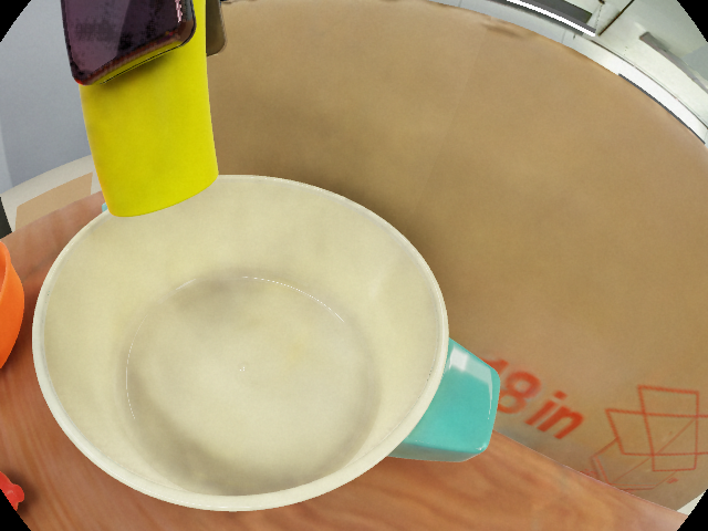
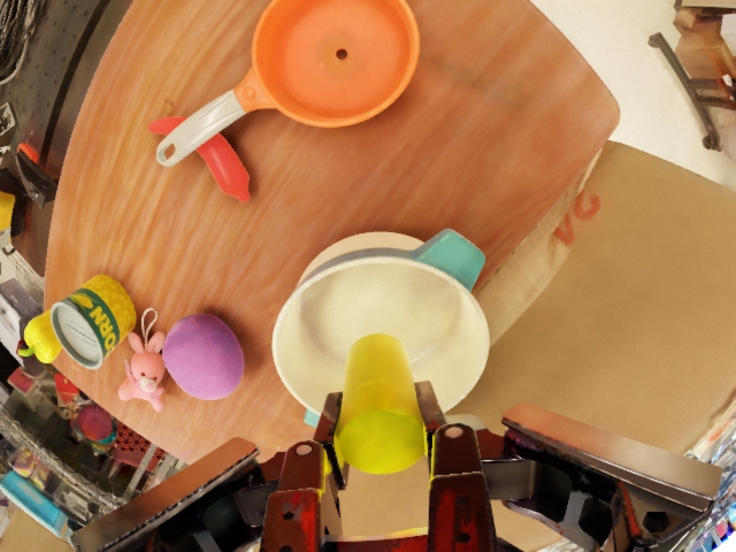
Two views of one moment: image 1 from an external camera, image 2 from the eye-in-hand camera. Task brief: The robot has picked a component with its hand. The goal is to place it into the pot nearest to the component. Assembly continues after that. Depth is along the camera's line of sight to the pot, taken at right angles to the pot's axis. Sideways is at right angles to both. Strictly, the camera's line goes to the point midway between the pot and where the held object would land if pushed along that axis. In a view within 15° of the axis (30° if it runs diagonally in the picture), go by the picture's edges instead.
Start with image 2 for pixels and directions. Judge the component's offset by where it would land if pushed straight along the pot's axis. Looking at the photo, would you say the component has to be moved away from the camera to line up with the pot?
Yes

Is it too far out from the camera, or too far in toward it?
Too far in toward the camera, 18 mm.

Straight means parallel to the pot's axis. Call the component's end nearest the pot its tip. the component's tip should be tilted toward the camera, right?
yes

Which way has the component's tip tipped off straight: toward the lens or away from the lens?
Away from the lens, by 10.7°.

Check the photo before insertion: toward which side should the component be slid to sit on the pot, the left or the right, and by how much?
The right, 2 mm
